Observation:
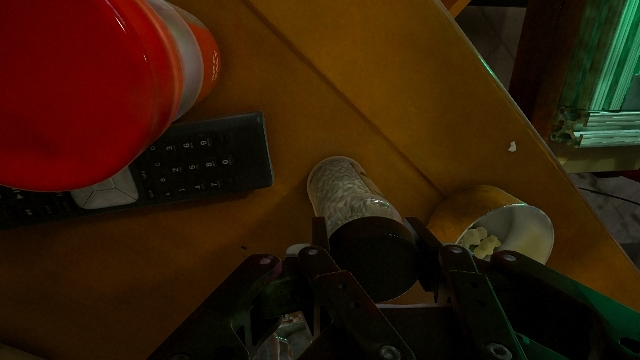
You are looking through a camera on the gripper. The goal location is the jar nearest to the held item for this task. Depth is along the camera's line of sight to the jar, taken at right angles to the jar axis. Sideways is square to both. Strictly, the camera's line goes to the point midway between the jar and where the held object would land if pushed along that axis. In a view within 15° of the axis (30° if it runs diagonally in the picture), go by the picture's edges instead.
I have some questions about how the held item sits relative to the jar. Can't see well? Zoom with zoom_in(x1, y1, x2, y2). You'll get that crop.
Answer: zoom_in(300, 160, 470, 330)
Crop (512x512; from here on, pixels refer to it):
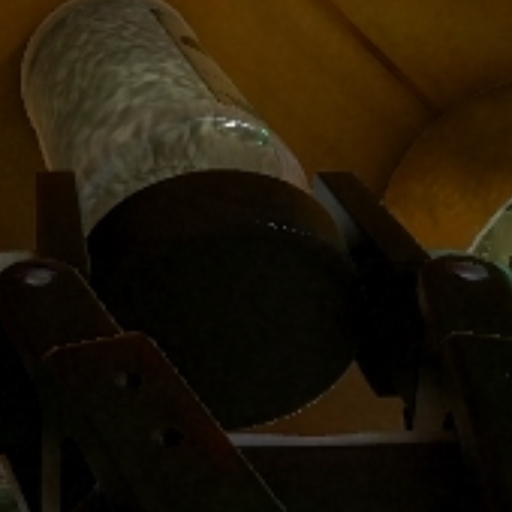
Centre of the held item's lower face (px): (209, 278)
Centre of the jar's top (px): (194, 233)
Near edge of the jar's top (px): (144, 137)
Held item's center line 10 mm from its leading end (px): (219, 323)
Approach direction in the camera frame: [-0.16, -0.38, 0.91]
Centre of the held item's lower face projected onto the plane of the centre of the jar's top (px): (187, 237)
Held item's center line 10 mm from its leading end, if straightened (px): (228, 316)
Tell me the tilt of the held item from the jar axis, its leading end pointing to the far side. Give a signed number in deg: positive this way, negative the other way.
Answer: -3
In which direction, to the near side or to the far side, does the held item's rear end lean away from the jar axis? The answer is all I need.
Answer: Far side
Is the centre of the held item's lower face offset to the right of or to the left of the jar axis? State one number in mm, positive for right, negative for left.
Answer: -1
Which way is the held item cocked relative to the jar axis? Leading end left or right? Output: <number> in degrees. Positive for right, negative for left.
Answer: 10
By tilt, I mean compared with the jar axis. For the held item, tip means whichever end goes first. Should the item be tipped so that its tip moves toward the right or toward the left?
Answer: Its tip should move toward the left.
